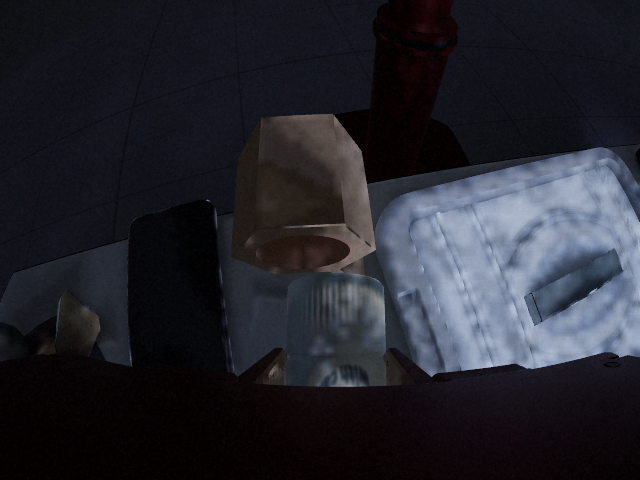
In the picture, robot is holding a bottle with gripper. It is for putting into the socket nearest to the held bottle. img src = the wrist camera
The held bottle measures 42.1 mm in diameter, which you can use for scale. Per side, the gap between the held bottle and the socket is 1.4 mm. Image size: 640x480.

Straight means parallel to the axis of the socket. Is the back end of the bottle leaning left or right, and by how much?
Left, 4°

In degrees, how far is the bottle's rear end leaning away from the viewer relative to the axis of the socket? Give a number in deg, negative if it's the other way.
0

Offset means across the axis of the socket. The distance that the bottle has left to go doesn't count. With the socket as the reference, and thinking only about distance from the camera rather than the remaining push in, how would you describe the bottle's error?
Closer to the camera than the target
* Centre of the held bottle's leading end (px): [335, 285]
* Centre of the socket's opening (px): [303, 254]
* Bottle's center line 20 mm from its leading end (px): [335, 330]
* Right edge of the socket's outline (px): [350, 251]
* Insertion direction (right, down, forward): [-0.06, -0.92, 0.39]
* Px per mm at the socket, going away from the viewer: 0.7
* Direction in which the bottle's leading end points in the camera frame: [0.01, -0.92, 0.39]

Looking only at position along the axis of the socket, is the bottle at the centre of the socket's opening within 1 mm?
No
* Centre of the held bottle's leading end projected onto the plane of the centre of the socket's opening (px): [332, 248]
